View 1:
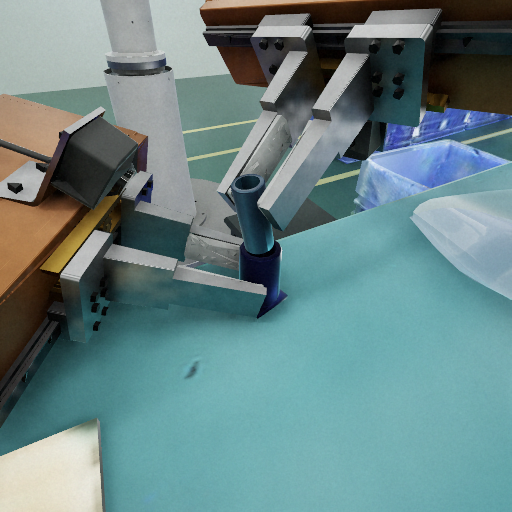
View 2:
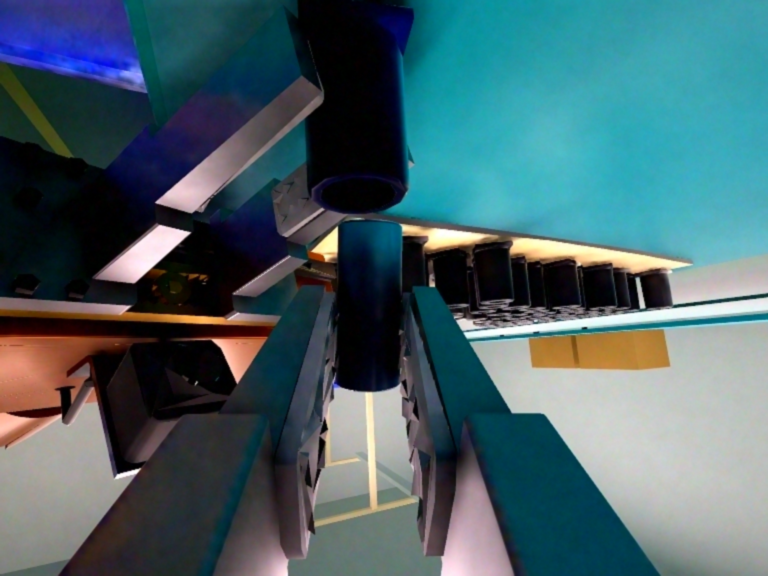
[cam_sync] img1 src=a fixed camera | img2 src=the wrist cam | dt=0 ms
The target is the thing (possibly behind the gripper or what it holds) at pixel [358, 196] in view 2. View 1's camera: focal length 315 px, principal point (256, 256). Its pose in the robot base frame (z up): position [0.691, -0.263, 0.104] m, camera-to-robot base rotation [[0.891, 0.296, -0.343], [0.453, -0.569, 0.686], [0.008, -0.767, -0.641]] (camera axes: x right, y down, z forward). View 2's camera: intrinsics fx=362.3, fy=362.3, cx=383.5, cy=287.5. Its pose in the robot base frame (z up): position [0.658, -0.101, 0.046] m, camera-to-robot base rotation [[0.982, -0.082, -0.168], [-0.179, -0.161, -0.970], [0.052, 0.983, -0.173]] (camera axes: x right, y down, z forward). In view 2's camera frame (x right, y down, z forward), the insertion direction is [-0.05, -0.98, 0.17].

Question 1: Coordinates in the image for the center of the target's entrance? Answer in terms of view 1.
(260, 247)

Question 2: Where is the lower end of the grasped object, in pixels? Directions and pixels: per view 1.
(259, 244)

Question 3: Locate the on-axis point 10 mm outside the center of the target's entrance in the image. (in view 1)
(260, 228)

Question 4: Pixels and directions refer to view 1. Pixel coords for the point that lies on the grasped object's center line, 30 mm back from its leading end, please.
(247, 184)

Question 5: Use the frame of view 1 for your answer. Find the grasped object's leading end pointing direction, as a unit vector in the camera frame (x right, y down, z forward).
[0.15, 0.69, 0.70]

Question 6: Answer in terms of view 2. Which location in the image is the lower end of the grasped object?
(370, 224)

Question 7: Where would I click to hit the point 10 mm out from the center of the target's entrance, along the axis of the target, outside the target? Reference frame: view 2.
(360, 247)

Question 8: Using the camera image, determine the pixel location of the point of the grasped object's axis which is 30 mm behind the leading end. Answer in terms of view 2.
(368, 378)

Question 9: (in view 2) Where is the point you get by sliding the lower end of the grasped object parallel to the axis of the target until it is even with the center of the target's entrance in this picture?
(369, 203)

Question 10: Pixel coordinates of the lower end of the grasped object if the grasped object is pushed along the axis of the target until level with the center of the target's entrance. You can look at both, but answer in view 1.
(259, 252)

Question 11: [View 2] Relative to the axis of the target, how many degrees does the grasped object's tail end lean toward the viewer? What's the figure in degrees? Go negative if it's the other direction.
-10

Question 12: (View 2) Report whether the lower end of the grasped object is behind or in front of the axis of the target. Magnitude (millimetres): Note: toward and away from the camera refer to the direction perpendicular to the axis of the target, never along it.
Behind, 3.3 mm

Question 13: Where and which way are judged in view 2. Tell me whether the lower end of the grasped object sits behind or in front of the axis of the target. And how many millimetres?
Behind, 3.3 mm

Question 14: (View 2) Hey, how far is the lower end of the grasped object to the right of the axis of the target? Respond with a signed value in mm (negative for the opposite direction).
+2.0

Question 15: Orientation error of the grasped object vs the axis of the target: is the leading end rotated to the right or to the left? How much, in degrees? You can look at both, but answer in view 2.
Right, 3 degrees
